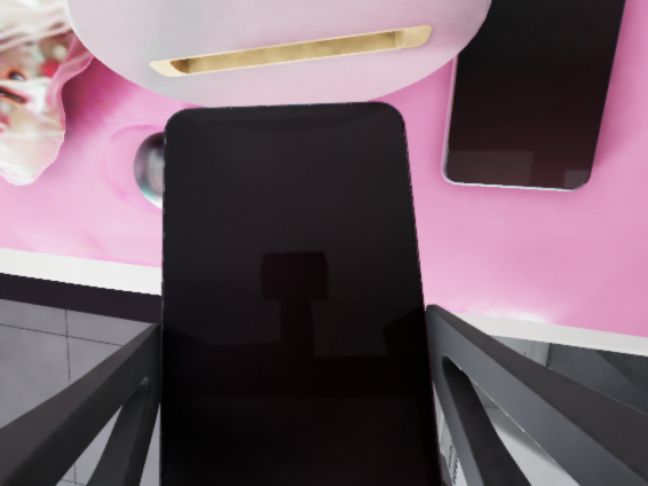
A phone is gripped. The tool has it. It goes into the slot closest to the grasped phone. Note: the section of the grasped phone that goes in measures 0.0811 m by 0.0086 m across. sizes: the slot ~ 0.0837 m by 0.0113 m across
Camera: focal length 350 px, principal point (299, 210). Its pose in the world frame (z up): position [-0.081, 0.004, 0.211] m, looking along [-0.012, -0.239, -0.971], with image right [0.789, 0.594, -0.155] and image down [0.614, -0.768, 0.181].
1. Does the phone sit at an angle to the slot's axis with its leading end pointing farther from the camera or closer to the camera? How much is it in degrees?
farther, 6.6°

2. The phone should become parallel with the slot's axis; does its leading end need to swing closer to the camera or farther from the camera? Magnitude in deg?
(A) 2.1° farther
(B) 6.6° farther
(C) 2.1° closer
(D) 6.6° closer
D

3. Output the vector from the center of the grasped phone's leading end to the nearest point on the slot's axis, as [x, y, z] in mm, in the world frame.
[0.1, -0.7, -2.9]

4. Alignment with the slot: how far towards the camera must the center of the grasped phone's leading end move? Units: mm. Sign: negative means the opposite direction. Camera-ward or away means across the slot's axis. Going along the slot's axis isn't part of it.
-3.0

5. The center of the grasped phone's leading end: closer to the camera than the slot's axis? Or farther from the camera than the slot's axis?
closer

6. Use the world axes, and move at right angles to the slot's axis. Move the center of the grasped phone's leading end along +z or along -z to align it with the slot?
-z

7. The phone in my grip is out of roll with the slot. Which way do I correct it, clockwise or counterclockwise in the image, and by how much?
Counterclockwise, by 11.2°.

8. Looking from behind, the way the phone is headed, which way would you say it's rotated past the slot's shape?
Clockwise.

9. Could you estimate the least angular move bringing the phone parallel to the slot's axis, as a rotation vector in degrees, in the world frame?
[5, 4, -1]

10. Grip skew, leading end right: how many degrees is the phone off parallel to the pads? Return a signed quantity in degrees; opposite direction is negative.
-0.5
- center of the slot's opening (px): (283, 54)
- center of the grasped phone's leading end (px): (285, 107)
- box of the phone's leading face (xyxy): [175, 98, 392, 116]
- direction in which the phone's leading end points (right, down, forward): [-0.05, -0.99, 0.16]
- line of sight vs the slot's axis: 63.1°

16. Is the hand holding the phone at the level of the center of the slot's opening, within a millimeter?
no
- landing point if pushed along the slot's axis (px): (283, 49)
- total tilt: 6.6°
